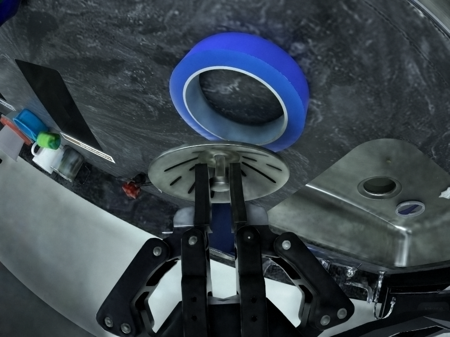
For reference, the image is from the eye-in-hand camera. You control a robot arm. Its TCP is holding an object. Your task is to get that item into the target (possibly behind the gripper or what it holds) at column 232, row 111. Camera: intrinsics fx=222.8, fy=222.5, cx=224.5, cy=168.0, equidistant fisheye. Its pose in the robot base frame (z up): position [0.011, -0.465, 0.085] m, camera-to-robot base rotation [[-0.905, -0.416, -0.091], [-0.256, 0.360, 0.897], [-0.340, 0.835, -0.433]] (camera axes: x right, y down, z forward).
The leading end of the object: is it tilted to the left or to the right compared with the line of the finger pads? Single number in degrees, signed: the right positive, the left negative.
+2

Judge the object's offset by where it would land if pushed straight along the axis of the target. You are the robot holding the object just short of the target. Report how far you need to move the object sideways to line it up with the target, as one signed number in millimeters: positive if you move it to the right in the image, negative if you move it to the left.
-4 mm

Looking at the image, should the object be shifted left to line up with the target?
Yes

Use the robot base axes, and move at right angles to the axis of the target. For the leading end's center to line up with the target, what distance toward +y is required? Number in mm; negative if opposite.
+1

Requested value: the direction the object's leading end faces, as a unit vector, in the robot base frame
[0.35, 0.08, -0.93]

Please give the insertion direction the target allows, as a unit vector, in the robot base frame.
[0.00, 0.00, -1.00]

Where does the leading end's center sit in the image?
x=218, y=156

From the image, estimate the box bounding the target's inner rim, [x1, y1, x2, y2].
[185, 68, 284, 144]

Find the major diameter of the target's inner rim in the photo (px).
104 px

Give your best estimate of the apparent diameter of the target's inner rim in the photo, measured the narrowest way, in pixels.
68 px

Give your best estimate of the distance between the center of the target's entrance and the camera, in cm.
16.4 cm

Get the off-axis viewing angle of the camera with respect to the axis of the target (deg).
50°

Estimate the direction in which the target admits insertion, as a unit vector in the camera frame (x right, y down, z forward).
[0.34, -0.83, 0.43]

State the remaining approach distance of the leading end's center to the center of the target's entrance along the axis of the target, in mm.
39 mm

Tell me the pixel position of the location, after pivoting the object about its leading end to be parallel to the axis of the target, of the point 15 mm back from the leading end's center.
x=209, y=176

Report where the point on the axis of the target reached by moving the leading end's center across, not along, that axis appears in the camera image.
x=213, y=154

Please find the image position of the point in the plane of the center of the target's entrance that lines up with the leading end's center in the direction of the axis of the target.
x=237, y=113
